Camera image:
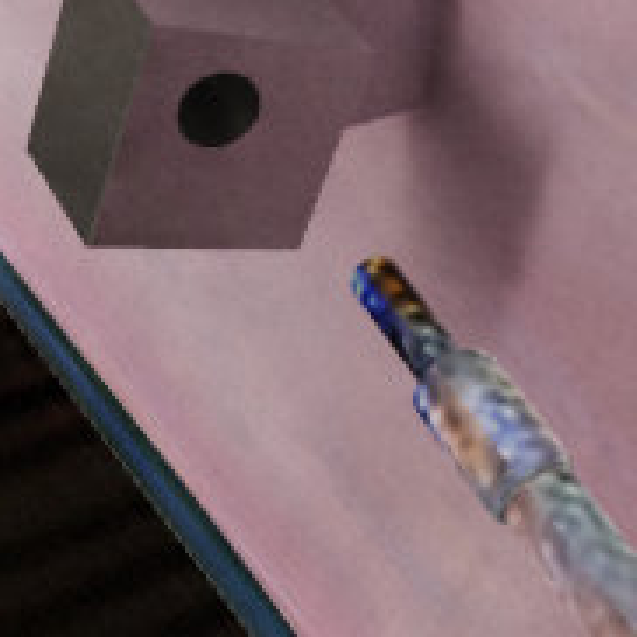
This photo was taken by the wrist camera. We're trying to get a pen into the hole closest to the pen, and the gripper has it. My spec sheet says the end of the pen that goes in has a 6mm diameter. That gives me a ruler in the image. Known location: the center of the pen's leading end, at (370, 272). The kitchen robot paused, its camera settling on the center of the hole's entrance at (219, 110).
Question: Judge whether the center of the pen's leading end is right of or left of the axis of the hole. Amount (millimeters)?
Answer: 2.4 mm right

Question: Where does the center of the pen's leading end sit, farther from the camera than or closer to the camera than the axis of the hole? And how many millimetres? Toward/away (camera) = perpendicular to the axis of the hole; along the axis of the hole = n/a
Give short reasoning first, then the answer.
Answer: Leading end at (370, 272), hole at (219, 110)
Gap along the axis ≈ 34.3 mm
Pushed straight in, it lands at (247, 115)
Its miss has a component of 20.9 px farther from the camera
Scale that way ≈ 6.27 px/mm
Offset = 20.9 / 6.27 = 3.3 mm
=> 3.3 mm farther

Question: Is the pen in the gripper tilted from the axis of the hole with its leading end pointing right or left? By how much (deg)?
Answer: 1 deg right

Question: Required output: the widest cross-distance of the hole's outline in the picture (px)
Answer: 88

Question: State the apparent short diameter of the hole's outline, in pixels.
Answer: 70

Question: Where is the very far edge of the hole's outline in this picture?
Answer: (241, 137)

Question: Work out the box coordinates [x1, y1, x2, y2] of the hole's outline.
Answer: [177, 71, 260, 147]

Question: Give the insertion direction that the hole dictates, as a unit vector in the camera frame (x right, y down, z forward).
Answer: [-0.57, -0.62, 0.54]

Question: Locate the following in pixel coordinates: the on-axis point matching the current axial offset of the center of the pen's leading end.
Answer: (341, 268)
